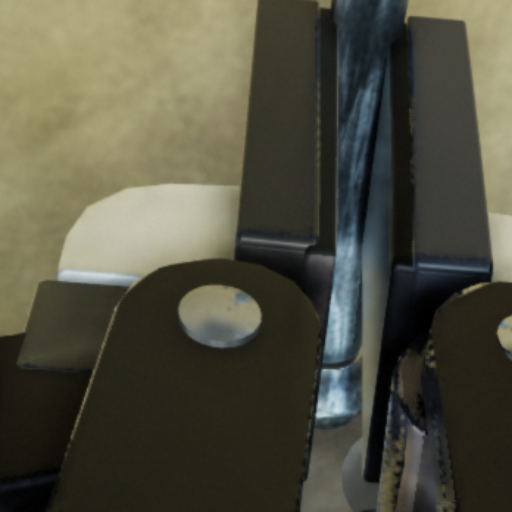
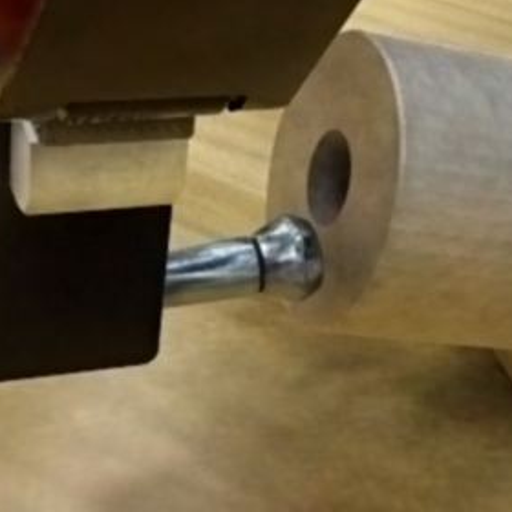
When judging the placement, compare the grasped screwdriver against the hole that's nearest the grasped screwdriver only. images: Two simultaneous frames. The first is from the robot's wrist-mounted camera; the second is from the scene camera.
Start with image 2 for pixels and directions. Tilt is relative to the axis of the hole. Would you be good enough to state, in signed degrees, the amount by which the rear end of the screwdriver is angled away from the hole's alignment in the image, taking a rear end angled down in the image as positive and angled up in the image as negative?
+16°
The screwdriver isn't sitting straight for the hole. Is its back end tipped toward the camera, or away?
Away
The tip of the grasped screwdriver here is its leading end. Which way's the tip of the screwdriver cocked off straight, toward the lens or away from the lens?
Toward
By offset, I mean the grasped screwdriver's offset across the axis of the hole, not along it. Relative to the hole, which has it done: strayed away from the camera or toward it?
toward
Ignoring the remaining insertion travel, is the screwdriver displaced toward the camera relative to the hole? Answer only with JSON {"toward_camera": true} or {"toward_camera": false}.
{"toward_camera": true}
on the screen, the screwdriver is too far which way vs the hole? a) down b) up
a
